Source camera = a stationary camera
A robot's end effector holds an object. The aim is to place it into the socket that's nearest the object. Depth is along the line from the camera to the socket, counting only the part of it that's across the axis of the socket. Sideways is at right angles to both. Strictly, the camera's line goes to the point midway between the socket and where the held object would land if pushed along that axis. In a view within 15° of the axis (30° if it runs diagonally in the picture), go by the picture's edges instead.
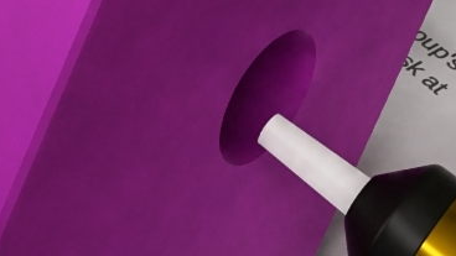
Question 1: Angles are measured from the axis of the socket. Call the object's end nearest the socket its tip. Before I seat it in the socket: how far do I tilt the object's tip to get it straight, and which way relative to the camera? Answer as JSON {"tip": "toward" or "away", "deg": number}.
{"tip": "away", "deg": 9}
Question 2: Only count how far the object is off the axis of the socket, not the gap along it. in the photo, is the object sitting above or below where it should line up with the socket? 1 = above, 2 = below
2
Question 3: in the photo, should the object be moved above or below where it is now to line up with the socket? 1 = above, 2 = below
1
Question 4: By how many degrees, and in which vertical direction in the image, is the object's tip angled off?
4° up
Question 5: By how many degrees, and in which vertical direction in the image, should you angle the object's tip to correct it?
4° down
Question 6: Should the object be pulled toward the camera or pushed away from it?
pushed
